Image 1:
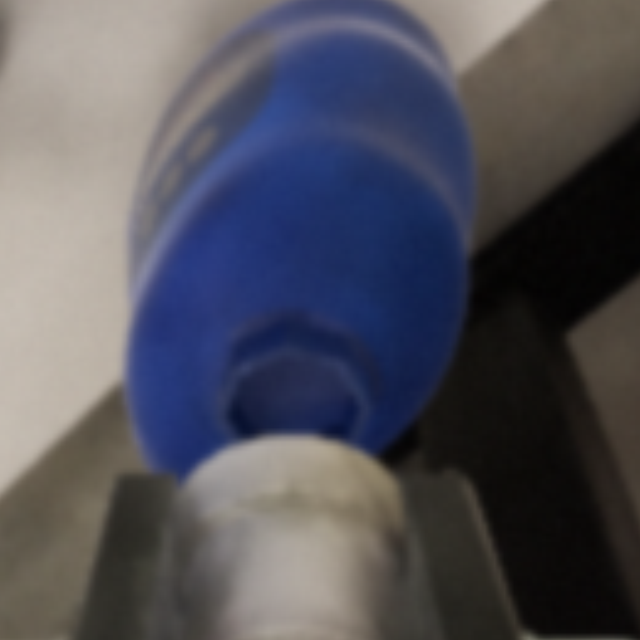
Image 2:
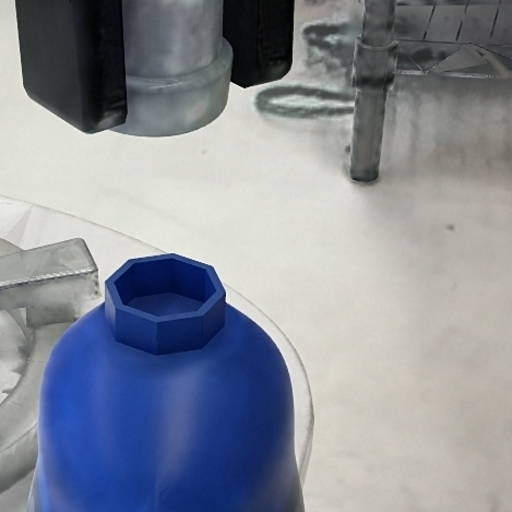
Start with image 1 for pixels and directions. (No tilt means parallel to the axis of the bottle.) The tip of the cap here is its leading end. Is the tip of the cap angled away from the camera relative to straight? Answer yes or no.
no
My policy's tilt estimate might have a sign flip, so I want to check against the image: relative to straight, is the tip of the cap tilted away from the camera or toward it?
The tip is tilted toward the camera.
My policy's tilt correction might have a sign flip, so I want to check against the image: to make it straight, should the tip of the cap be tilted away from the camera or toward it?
The tip should be tilted away from the camera.
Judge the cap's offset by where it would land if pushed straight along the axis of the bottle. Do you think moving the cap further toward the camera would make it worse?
Yes
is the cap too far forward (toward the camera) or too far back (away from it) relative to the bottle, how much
too far forward, 5.7 mm
